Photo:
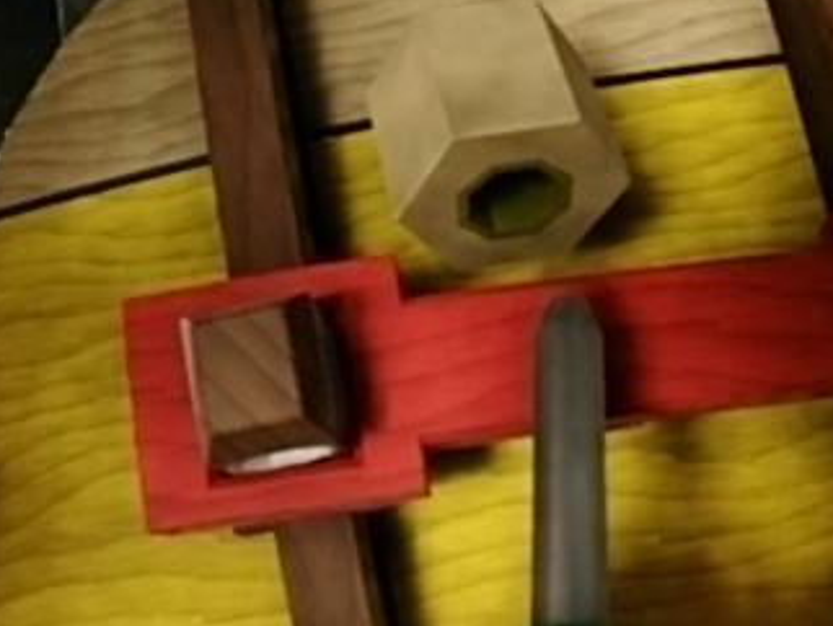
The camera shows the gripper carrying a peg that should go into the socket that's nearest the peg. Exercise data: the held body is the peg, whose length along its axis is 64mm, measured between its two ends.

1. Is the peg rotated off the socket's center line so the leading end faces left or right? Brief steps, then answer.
Leading end at x=566, y=301
30 mm back along its center line: x=569, y=571
If it were straight, that would be at x=643, y=563
The difference has a component of 73.8 px left
At about 10.76 px/mm, that's 73.8 / 10.76 = 6.9 mm
Its back end leans asin(6.9 / 30) = 13° that way, so its leading end points right
Answer: right

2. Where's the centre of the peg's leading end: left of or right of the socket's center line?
right

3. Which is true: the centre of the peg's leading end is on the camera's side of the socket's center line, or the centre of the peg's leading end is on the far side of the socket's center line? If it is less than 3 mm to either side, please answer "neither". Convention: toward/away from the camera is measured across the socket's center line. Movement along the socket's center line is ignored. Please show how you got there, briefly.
Leading end at x=566, y=301, socket at x=515, y=201
Gap along the axis ≈ 16.5 mm
Pushed straight in, it lands at x=530, y=184
Its miss has a component of 11.5 px towards the camera
Scale that way ≈ 5.53 px/mm
Offset = 11.5 / 5.53 = 2.1 mm
Answer: neither
